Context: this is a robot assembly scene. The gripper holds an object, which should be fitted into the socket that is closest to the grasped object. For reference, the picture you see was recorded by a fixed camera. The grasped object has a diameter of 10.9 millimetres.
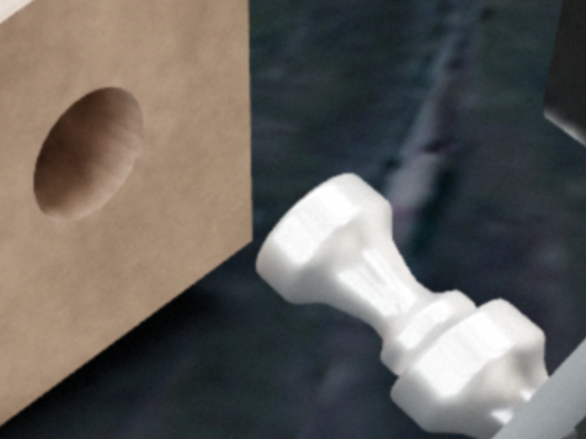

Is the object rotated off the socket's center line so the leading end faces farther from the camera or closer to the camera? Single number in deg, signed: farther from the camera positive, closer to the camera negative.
-10

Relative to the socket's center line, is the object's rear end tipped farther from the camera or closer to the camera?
farther

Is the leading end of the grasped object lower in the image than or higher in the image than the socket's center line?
higher

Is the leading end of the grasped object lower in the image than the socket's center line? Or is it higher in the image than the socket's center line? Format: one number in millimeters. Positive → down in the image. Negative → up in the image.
-4.5

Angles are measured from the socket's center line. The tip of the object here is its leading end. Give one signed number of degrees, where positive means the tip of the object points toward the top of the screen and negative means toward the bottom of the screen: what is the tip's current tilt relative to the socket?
10

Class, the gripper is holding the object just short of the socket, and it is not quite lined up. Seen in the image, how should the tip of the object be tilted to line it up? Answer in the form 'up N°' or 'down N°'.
down 10°

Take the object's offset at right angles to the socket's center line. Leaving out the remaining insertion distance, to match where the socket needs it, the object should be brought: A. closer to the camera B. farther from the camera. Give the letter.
A

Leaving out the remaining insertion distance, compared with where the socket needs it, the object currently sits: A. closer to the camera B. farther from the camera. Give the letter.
B
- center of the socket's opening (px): (89, 157)
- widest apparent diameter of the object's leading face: 138 px
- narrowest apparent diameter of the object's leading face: 42 px
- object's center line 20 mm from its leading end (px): (480, 380)
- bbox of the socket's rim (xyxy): [33, 87, 143, 221]
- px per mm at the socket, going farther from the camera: 6.6
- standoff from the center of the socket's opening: 21.4 mm
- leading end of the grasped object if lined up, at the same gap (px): (247, 255)
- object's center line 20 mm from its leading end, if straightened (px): (504, 339)
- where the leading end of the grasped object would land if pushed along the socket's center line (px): (141, 131)
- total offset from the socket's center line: 6.6 mm
